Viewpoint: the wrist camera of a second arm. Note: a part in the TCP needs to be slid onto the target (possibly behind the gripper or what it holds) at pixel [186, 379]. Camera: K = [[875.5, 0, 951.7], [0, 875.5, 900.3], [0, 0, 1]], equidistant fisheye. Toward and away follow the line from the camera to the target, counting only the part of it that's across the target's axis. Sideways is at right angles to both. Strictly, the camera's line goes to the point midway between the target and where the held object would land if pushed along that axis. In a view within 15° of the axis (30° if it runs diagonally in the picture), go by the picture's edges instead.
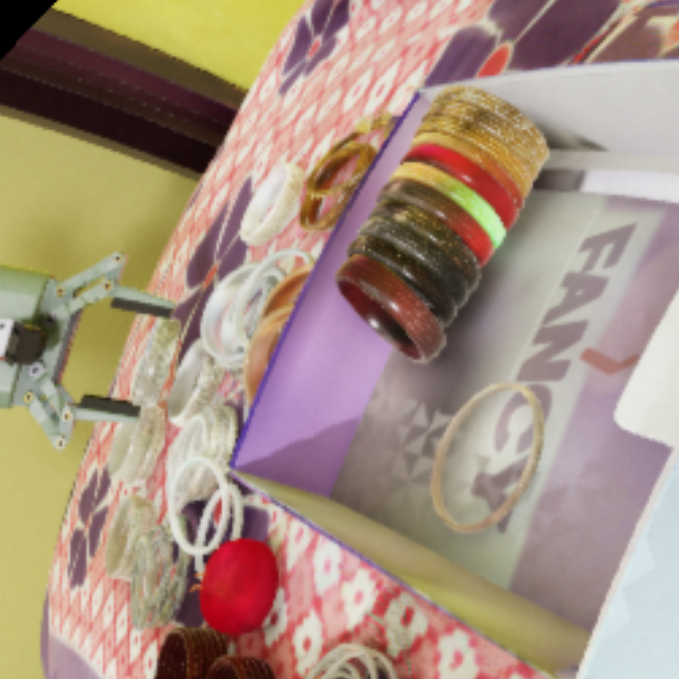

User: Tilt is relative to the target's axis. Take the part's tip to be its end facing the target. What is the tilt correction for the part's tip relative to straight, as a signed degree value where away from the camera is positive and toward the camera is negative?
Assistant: +12°

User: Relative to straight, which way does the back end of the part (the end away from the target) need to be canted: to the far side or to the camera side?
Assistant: Camera side

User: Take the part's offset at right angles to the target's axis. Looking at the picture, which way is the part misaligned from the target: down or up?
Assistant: Up

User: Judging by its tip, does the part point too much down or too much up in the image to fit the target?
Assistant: up

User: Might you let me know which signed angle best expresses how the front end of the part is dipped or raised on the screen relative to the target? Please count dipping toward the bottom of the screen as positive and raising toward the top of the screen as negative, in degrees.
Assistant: -3°

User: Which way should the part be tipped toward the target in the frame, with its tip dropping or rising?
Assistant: dropping
